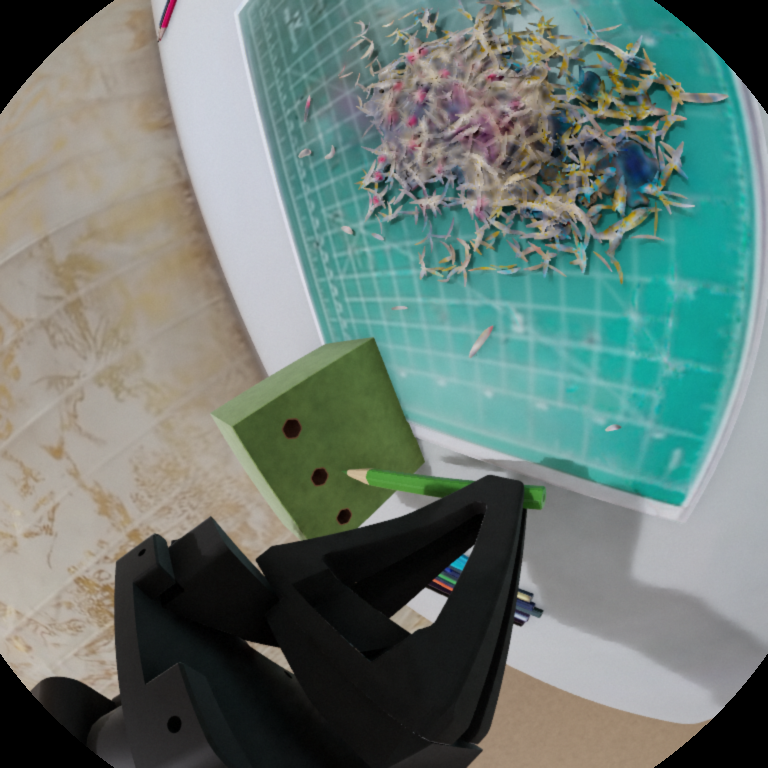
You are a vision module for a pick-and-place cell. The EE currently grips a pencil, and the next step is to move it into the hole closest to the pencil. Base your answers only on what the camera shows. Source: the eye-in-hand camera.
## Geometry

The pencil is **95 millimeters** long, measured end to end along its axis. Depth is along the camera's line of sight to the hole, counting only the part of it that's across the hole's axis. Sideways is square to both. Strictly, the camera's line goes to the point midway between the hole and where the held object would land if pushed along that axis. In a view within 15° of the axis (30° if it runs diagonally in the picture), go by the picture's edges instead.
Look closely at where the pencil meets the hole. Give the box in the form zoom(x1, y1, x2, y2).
zoom(290, 410, 400, 520)
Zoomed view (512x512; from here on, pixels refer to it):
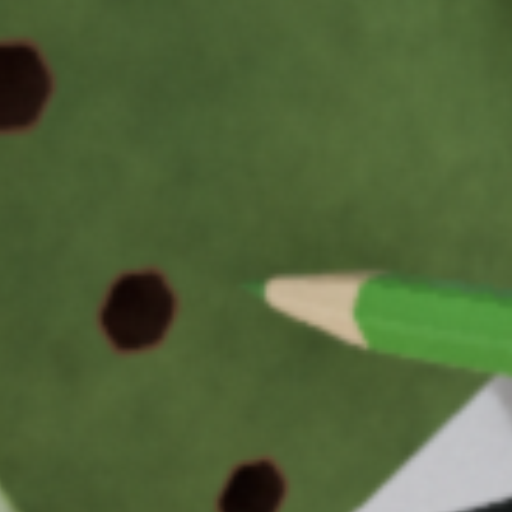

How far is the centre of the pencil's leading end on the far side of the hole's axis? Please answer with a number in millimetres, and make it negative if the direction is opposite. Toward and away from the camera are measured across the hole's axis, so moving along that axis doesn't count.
4.9

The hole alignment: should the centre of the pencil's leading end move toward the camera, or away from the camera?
toward

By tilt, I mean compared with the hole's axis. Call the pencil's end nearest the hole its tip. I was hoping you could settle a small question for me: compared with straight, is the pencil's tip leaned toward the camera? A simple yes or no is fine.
Yes

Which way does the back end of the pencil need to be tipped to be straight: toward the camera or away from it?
The back end needs to be tipped toward the camera.

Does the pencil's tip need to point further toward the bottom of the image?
No

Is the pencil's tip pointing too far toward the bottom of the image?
Yes

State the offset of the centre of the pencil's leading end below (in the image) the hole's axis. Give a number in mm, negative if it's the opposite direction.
-7.3

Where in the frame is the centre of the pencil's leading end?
(241, 284)

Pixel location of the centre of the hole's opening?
(138, 311)

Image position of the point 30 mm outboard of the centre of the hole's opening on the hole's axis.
(303, 394)

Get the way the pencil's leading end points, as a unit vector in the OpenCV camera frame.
[-0.75, 0.06, 0.65]

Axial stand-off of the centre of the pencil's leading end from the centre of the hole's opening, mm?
8.1 mm

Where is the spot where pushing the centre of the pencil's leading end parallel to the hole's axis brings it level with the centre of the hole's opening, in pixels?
(200, 266)
